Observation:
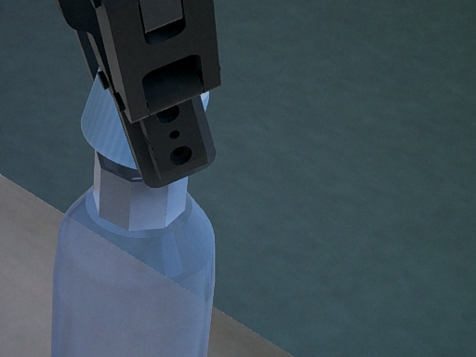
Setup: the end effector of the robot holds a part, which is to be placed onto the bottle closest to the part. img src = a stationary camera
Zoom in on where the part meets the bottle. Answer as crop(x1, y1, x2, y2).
crop(30, 0, 250, 220)
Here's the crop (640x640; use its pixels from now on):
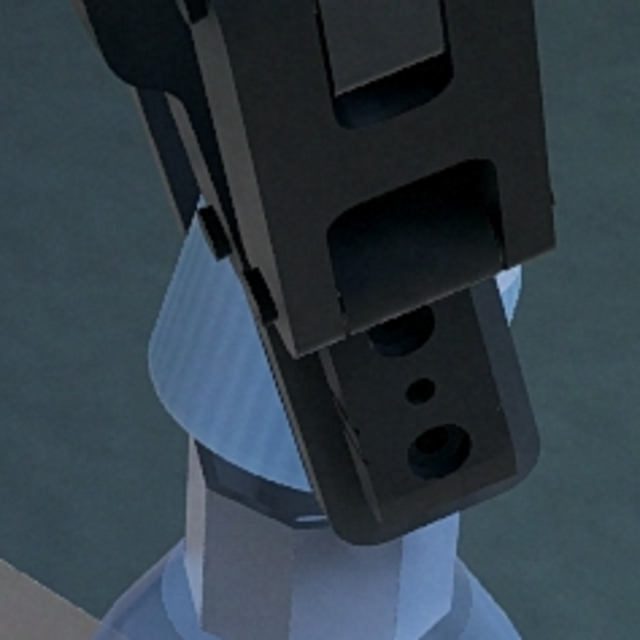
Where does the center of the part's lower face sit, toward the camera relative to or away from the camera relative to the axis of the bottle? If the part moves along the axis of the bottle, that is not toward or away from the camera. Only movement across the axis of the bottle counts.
toward
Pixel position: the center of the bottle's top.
(326, 446)
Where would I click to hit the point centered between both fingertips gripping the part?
(354, 333)
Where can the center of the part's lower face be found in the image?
(308, 401)
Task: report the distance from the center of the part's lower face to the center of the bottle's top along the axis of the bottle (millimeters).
7
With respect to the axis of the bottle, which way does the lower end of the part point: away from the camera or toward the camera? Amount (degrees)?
4° toward
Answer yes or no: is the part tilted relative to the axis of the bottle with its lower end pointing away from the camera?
no
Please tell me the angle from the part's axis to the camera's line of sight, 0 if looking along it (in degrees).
59
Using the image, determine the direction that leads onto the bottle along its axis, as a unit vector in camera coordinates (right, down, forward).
[-0.10, 0.79, 0.61]
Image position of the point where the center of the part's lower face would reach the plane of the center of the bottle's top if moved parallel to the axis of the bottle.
(304, 453)
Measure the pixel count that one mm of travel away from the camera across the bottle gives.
5.8
